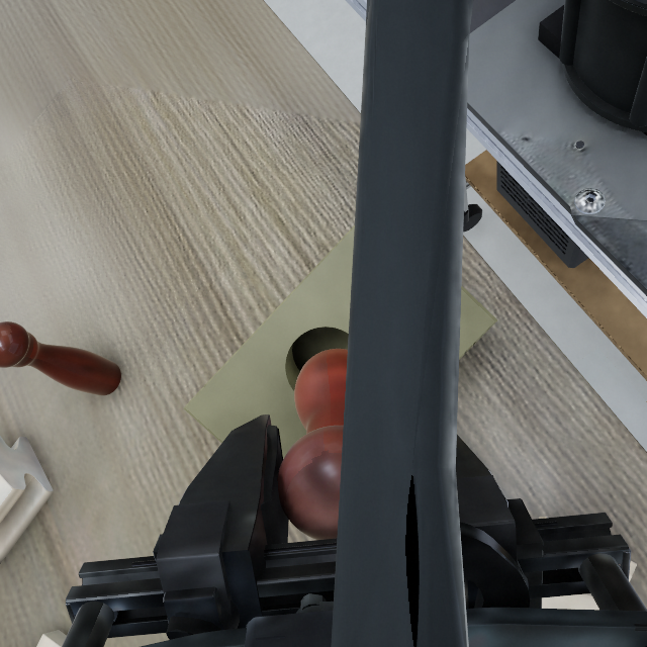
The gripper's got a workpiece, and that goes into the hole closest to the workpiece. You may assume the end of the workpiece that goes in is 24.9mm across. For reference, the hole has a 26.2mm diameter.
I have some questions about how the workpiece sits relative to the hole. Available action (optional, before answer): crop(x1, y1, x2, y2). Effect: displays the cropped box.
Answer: crop(220, 300, 450, 530)
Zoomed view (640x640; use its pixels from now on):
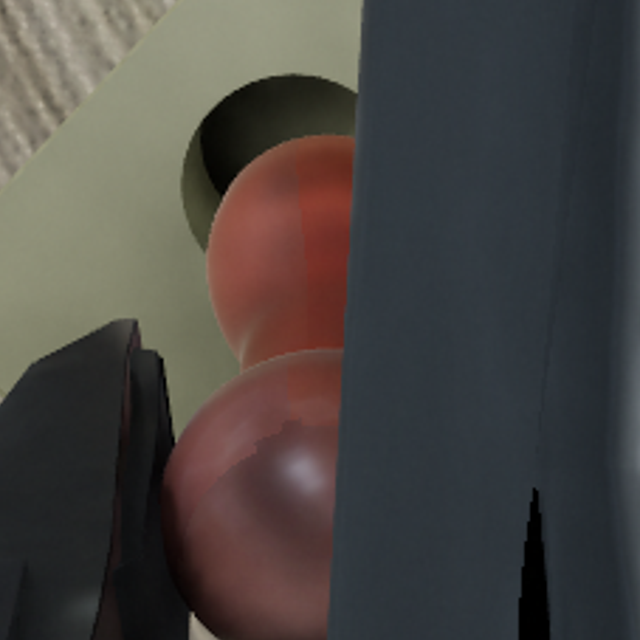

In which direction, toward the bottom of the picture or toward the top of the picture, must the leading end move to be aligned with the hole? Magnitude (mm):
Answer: Up, 2 mm

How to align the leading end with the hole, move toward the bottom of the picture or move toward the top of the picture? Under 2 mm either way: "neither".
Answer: neither

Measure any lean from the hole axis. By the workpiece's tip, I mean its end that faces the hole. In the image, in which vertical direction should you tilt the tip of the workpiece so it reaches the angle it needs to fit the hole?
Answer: Down

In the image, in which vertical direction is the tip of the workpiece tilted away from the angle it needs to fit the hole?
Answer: Up

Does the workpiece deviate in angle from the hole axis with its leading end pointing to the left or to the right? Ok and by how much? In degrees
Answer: 0°

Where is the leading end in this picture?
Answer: [327, 233]

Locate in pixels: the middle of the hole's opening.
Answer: [293, 186]

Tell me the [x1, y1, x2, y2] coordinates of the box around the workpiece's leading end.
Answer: [214, 130, 441, 331]

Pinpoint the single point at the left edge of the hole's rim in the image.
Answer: [181, 185]

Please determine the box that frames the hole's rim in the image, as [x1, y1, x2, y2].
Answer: [181, 74, 406, 296]

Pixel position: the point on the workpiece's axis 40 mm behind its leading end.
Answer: [331, 461]

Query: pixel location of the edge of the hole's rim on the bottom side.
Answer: [293, 296]

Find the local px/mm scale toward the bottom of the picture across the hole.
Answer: 8.5

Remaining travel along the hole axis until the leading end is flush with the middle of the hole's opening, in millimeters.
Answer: Unclear when looking along the axis: about 9 to 30 mm. A side view would settle it.

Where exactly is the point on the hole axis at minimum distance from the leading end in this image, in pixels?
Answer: [292, 218]

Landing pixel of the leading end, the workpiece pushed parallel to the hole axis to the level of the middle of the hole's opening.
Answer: [326, 199]
